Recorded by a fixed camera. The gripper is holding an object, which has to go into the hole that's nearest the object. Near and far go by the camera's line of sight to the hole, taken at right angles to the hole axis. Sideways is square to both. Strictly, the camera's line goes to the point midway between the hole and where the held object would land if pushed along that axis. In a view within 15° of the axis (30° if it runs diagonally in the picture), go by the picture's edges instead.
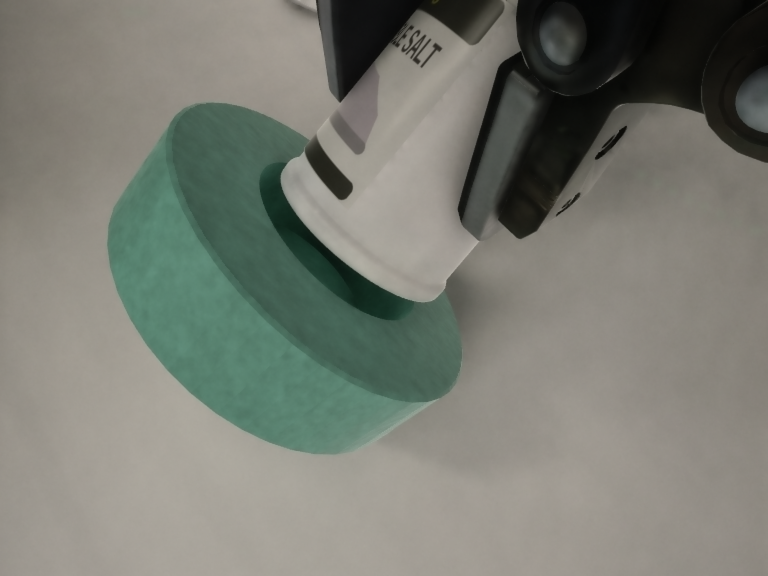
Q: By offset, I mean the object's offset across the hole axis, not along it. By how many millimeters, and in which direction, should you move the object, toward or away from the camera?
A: 2.4 mm toward the camera

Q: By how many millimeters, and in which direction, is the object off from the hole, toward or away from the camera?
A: 2.4 mm away from the camera

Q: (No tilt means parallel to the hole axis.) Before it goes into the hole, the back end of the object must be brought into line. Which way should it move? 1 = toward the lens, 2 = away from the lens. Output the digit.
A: 1

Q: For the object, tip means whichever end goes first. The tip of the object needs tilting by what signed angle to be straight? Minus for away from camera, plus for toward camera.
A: -4.7°

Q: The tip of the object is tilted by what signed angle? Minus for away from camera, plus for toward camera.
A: +4.7°

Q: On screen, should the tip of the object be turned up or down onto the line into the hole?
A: up

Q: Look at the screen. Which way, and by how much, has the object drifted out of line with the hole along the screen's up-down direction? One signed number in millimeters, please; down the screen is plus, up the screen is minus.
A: +2.1 mm

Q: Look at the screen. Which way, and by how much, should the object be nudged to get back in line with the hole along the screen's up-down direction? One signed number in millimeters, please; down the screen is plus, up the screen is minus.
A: -2.1 mm

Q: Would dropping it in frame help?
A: No
